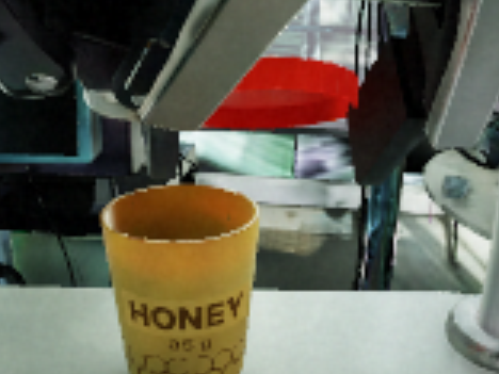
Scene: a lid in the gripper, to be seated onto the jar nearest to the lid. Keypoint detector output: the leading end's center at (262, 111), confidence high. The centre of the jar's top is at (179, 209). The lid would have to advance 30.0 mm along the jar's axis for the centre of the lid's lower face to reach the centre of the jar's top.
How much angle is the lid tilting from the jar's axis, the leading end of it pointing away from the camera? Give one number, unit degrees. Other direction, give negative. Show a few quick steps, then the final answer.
If it were straight, the lid would be seen about 76° from end-on
It's seen about 102° from end-on
Its rear end leans 102 - 76 = 26° farther from the camera, so its leading end points closer to the camera
So: -26

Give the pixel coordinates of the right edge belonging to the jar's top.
(260, 209)

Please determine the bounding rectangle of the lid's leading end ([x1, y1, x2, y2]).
[163, 88, 360, 129]

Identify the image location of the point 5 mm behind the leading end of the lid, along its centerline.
(261, 92)

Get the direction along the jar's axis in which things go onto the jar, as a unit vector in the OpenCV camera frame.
[0.06, 0.90, 0.43]

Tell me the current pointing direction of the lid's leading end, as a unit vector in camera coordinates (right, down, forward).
[0.02, 1.00, 0.00]

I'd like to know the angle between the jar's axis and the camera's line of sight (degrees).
68

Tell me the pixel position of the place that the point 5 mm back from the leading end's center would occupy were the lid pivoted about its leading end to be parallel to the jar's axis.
(262, 92)

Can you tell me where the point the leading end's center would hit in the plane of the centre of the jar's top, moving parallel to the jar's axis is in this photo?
(261, 220)
